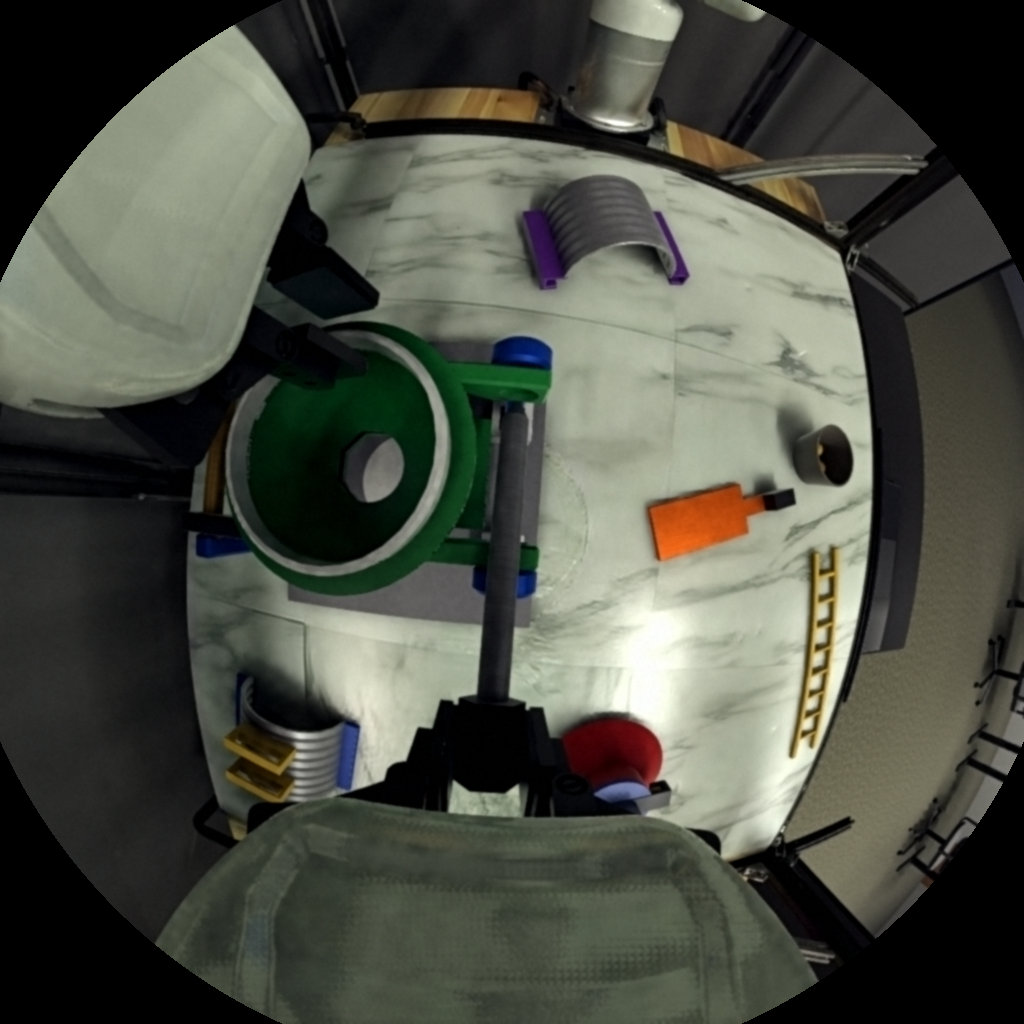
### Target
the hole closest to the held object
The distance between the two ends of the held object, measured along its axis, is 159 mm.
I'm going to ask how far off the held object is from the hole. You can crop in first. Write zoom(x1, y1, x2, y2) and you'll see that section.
zoom(470, 380, 570, 480)
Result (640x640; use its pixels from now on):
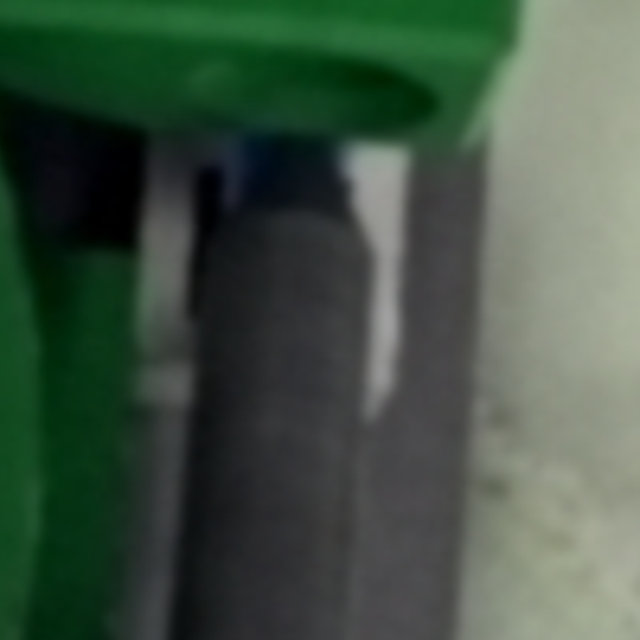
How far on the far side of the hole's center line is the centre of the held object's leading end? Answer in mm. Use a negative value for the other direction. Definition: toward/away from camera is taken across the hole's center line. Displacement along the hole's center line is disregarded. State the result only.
1.9
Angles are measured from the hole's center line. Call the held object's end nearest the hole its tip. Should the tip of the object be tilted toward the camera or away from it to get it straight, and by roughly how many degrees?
Toward the camera, 17°
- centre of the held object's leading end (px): (300, 147)
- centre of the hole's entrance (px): (314, 94)
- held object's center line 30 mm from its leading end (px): (268, 524)
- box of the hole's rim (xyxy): [201, 55, 429, 129]
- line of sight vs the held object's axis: 56°
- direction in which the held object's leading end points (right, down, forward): [0.08, -0.95, 0.31]
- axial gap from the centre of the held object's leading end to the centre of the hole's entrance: 3.5 mm
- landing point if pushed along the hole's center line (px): (304, 101)
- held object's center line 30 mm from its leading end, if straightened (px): (267, 562)
